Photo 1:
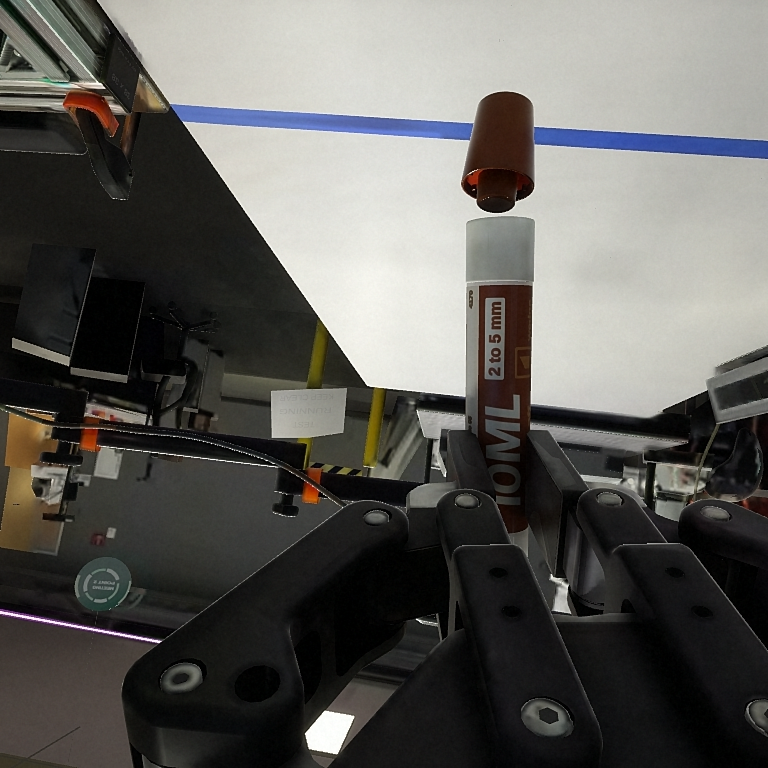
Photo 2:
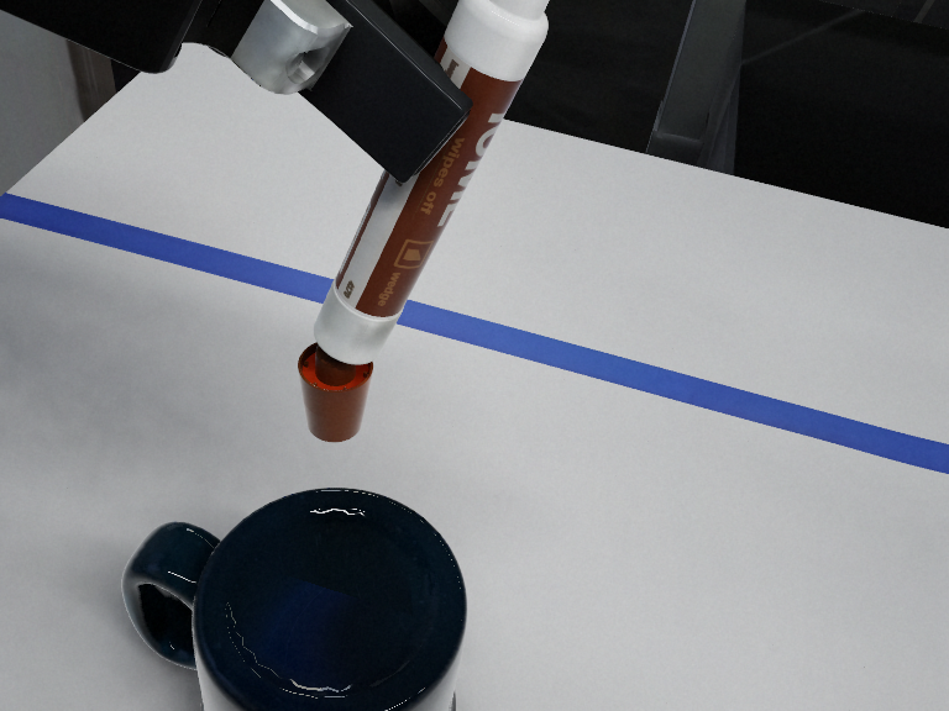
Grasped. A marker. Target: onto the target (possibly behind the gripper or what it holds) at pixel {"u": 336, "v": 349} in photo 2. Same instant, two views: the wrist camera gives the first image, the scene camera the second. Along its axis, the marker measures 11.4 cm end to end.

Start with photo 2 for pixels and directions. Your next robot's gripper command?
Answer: Swing the marker's back end 17 degrees left, pivoting on its leading end. Shift the marker 2.7 mm left and 0.9 mm to the near side. Then guide it straight on.
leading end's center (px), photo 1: (500, 221)
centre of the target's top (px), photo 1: (495, 205)
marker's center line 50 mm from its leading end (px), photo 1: (497, 410)
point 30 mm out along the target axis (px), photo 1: (483, 316)
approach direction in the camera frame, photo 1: [0.13, -0.98, 0.17]
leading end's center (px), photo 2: (347, 338)
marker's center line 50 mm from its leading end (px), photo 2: (423, 181)
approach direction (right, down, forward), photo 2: [-0.12, 0.70, 0.71]
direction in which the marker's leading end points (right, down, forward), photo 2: [-0.41, 0.66, 0.63]
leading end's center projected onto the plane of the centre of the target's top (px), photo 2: (347, 347)
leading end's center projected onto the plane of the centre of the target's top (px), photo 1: (501, 210)
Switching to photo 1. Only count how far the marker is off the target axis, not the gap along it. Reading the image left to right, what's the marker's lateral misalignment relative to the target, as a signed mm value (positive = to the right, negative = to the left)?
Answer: +1.7 mm
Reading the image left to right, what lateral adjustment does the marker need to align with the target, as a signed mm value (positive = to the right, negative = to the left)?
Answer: -1.7 mm
